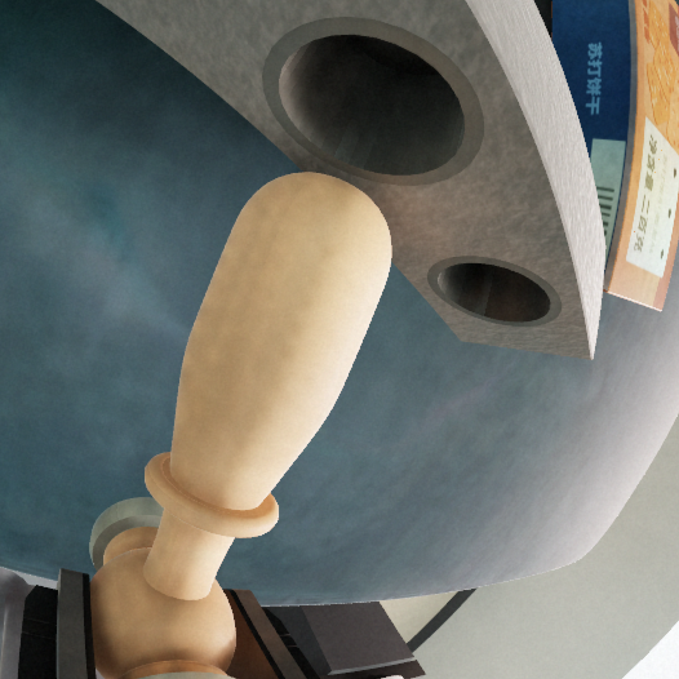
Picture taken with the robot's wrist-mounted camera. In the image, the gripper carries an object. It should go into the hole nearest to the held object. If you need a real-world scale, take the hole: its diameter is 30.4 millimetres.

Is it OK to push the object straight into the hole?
Not yet. Swing the object's rear end 12 degrees nearer to the camera, pivoting on its leading end. Move the object 18.7 mm nearer to the camera. Then push it straight in.
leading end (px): (337, 185)
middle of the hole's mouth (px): (368, 113)
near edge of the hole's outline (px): (397, 45)
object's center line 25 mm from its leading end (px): (288, 305)
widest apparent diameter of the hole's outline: 194 px
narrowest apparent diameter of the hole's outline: 129 px
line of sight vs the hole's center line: 47 degrees
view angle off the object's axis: 70 degrees
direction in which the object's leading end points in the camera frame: [0.38, -0.92, -0.03]
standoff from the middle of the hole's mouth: 3.4 mm
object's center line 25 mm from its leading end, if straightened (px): (288, 300)
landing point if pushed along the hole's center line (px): (343, 172)
